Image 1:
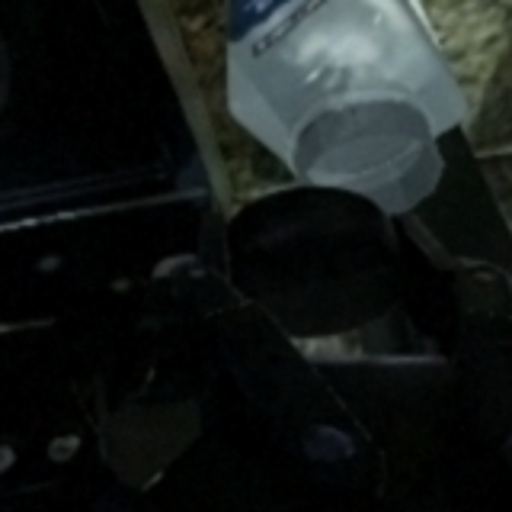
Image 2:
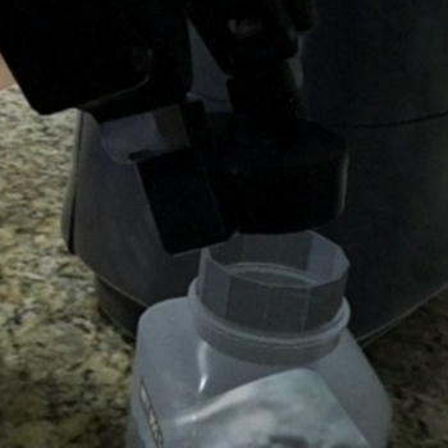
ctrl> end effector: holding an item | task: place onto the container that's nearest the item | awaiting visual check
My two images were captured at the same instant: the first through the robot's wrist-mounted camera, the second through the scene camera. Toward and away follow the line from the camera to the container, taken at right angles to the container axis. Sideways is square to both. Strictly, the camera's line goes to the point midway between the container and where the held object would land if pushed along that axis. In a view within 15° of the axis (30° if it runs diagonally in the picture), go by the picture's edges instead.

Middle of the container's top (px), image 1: [369, 182]
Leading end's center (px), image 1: [304, 245]
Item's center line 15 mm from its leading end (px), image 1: [310, 284]
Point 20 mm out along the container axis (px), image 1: [381, 227]
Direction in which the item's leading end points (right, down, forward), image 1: [0.05, -0.74, 0.68]
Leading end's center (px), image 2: [250, 198]
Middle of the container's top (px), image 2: [276, 251]
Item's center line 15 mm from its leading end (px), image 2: [253, 149]
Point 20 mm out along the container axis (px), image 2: [285, 196]
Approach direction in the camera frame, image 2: [-0.17, 0.93, 0.33]
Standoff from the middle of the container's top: 0.0275 m
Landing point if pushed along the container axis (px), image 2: [238, 280]
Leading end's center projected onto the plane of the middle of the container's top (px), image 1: [294, 181]
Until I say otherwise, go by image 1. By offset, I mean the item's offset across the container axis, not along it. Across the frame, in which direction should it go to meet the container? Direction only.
right
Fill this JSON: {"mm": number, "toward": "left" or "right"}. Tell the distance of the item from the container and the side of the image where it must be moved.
{"mm": 25.0, "toward": "right"}
